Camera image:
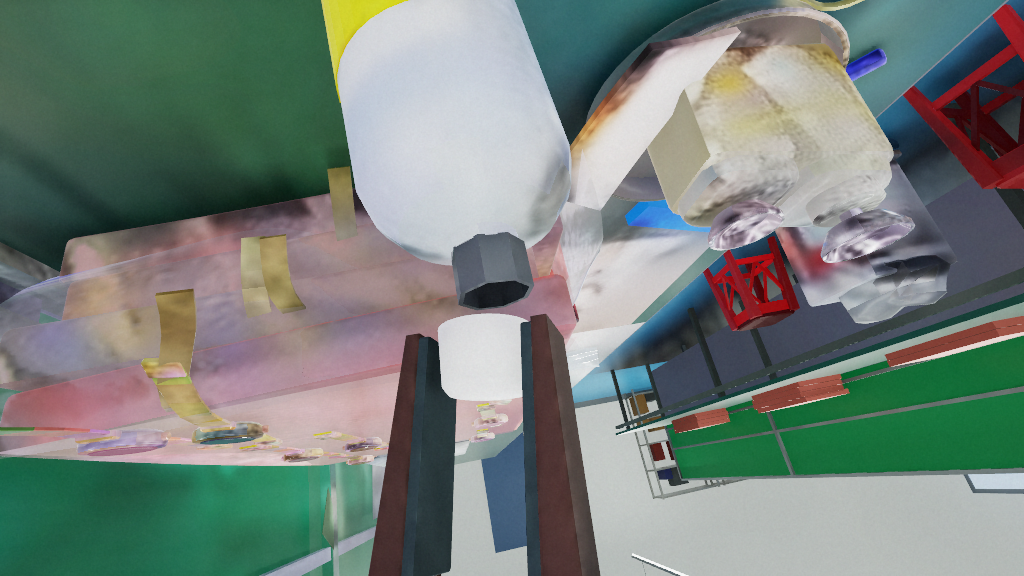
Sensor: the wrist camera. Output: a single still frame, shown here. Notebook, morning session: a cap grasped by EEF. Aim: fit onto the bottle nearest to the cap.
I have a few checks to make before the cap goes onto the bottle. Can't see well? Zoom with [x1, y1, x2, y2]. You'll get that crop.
[380, 230, 560, 410]
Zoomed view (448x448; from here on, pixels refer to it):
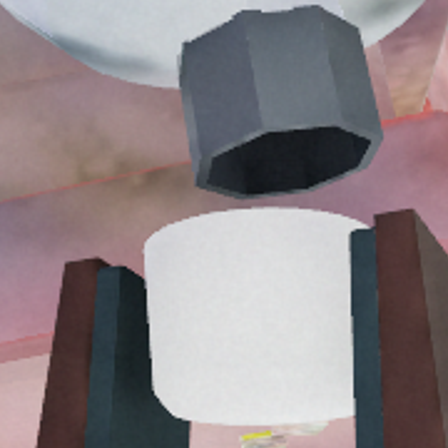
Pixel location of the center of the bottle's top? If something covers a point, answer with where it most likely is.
(287,163)
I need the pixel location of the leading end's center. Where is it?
(262,248)
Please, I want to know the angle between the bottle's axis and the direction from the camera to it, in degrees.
68°
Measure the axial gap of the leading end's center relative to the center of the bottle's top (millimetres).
8.5 mm
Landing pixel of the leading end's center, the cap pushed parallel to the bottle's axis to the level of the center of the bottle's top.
(250,183)
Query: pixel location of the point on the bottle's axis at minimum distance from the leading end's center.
(300,229)
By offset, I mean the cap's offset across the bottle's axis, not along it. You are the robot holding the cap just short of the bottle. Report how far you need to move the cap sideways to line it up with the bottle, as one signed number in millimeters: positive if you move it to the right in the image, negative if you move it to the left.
+4.9 mm
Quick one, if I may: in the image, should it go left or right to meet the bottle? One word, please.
right
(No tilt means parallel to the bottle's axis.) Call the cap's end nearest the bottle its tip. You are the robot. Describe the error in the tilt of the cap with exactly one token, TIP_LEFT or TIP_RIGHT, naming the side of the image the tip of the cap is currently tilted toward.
TIP_RIGHT
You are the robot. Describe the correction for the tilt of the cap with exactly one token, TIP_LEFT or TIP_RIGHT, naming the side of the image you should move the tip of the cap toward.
TIP_LEFT
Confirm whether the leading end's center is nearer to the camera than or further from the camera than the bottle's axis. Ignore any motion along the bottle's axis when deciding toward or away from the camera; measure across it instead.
Further
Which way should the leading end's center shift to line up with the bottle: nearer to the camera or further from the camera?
Nearer
